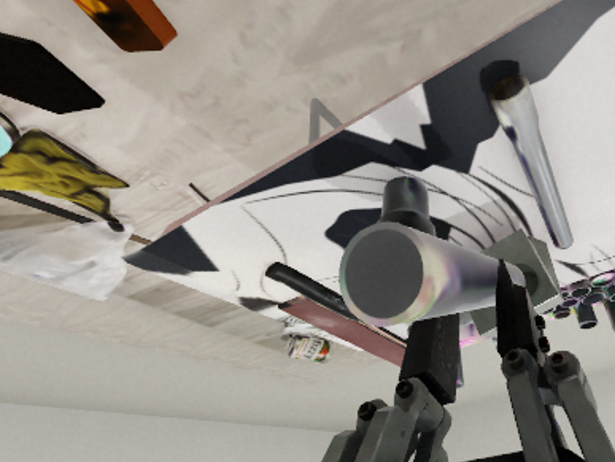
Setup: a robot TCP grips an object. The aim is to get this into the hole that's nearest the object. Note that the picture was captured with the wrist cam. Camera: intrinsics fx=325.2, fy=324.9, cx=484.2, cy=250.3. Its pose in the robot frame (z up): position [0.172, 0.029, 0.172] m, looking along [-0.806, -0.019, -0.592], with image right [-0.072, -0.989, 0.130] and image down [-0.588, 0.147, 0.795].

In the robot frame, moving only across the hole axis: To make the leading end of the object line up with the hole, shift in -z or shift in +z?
-z
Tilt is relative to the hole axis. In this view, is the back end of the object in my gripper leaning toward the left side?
No
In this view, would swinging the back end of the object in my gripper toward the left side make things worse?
No
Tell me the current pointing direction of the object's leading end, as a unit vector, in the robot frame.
[-0.85, -0.27, -0.44]
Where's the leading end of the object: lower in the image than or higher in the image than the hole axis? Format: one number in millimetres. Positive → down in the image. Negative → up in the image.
9.2
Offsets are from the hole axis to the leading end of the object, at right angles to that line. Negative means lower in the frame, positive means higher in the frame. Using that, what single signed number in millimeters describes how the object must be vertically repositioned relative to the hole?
+9.2 mm
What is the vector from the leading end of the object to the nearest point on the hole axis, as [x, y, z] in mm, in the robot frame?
[2.8, 0.4, -9.0]
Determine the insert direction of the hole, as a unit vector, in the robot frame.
[-0.91, -0.30, -0.30]
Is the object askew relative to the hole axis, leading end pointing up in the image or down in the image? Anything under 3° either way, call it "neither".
up
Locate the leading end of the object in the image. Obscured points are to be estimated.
(505, 283)
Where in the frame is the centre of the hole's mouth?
(519, 282)
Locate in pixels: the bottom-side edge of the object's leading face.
(506, 303)
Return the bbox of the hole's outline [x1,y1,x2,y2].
[501, 263, 538, 301]
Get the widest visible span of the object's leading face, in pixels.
40 px
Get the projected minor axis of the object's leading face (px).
38 px
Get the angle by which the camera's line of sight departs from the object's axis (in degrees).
12°
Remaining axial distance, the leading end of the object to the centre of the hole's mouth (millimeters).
Unclear from this far: probably 28 to 56 mm. A closer look would settle it.
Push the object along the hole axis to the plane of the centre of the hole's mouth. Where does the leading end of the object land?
(521, 293)
